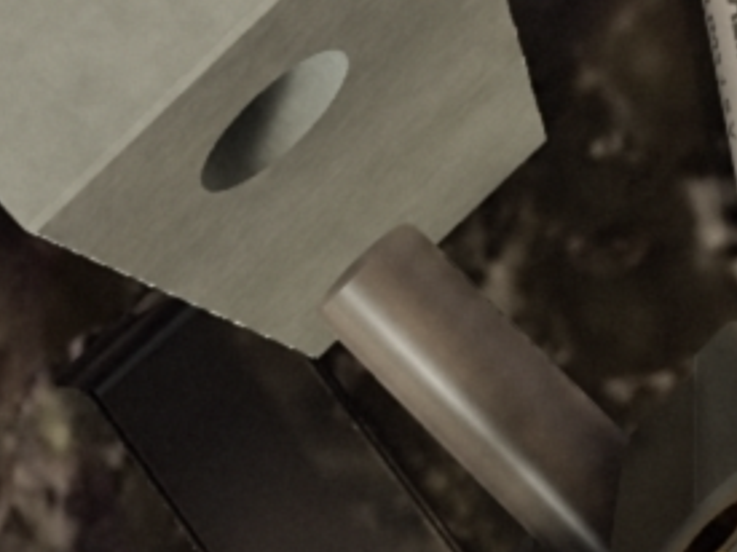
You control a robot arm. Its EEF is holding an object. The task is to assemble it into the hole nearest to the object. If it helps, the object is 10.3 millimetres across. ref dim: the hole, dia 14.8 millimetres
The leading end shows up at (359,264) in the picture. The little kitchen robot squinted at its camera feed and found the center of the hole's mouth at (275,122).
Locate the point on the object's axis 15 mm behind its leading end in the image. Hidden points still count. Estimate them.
(498,403)
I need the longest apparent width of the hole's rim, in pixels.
195
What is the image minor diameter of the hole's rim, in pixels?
61
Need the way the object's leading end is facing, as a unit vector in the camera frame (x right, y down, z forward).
[-0.70, -0.70, 0.11]
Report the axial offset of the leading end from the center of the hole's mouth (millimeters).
11.9
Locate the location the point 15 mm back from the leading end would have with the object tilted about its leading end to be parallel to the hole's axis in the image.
(493,406)
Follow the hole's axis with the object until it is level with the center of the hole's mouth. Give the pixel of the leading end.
(256,155)
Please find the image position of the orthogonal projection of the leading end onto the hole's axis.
(380,232)
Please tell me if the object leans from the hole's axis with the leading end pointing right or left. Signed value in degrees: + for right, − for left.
-1
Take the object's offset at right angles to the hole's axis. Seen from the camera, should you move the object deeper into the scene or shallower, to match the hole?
Shallower
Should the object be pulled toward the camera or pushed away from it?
pulled
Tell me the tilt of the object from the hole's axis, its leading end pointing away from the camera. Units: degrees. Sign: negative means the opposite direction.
-5
